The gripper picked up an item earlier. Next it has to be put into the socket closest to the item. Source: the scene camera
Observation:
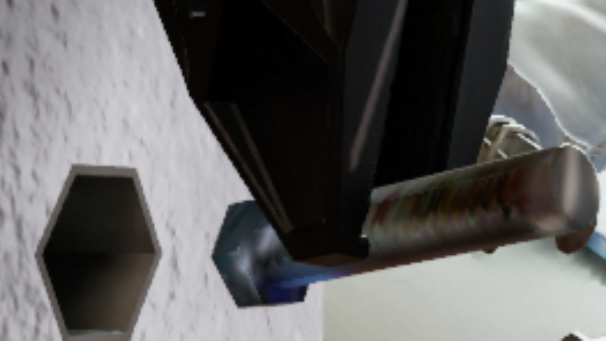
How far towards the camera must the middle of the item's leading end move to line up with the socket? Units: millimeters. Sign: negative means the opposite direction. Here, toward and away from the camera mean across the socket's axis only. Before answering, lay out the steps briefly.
Leading end at [251, 256], socket at [101, 253]
Gap along the axis ≈ 12.4 mm
Pushed straight in, it lands at [155, 254]
Its miss has a component of 53.4 px farther from the camera
Scale that way ≈ 6.4 px/mm
Offset = 53.4 / 6.4 = 8.3 mm
Answer: +8.3
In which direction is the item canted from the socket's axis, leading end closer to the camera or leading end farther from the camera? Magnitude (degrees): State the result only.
Farther, 11°
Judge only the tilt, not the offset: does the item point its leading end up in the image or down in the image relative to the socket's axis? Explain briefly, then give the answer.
Leading end at [251, 256]
30 mm back along its center line: [480, 206]
If it were straight, that would be at [518, 260]
The difference has a component of 52.4 px up in the image
At about 11.24 px/mm, that's 52.4 / 11.24 = 4.7 mm
Its back end leans asin(4.7 / 30) = 9° that way, so its leading end points down in the image
Answer: Down
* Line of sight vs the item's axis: 44°
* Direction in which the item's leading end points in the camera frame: [-0.75, 0.27, 0.61]
